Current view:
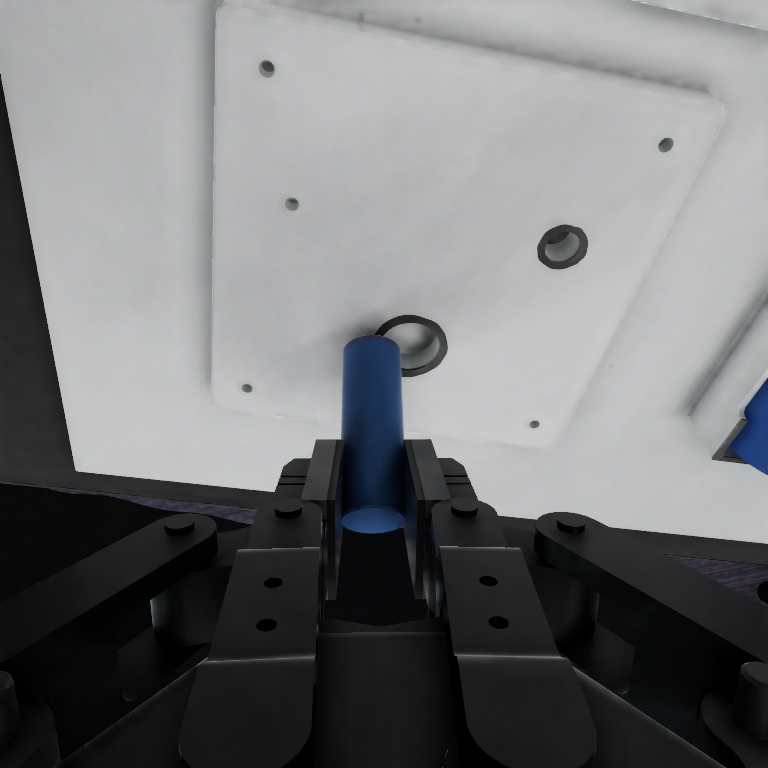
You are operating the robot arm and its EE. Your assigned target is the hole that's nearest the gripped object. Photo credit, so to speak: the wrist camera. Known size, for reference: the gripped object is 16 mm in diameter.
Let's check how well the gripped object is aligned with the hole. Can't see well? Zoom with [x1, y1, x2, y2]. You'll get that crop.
[190, 270, 470, 550]
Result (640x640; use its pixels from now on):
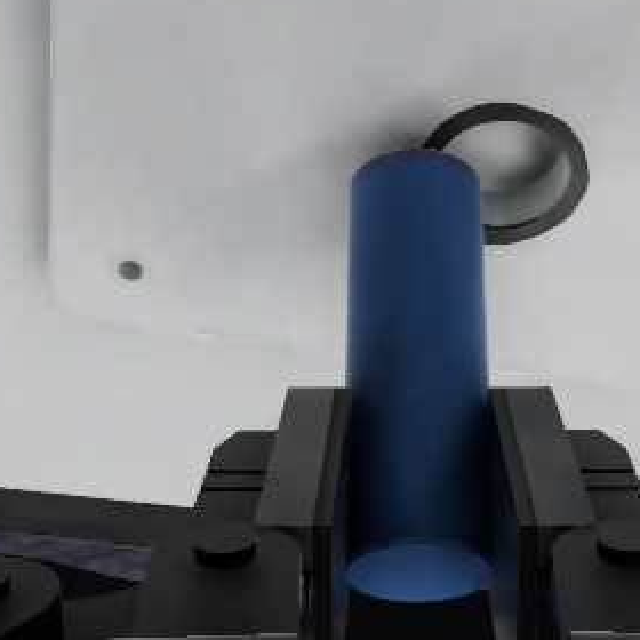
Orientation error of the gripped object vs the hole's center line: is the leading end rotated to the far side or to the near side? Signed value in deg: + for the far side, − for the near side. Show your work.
If it were straight, the gripped object would be seen about 38° from end-on
It's seen about 53° from end-on
Its back end leans 53 - 38 = 15° to the far side, so its leading end points to the near side
Answer: -15
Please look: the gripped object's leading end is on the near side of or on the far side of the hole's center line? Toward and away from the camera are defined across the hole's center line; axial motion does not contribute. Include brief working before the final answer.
Leading end at (415, 186), hole at (501, 177)
Gap along the axis ≈ 4.0 mm
Pushed straight in, it lands at (415, 166)
Its miss has a component of 14.3 px to the near side
Scale that way ≈ 6.41 px/mm
Offset = 14.3 / 6.41 = 2.2 mm
Answer: near side
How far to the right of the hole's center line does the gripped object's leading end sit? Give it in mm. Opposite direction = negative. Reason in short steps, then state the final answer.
Leading end at (415, 186), hole at (501, 177)
Gap along the axis ≈ 4.0 mm
Pushed straight in, it lands at (415, 166)
Its miss has a component of 85.9 px left
Scale that way ≈ 8.05 px/mm
Offset = 85.9 / 8.05 = 10.7 mm
Answer: -10.7
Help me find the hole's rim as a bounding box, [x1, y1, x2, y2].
[433, 121, 570, 229]
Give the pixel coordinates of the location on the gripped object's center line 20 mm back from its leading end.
(416, 326)
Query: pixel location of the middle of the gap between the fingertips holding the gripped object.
(419, 496)
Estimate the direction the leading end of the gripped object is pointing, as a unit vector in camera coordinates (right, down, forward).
[-0.02, -0.83, 0.56]
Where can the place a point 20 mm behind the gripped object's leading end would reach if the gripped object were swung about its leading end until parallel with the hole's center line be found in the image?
(415, 296)
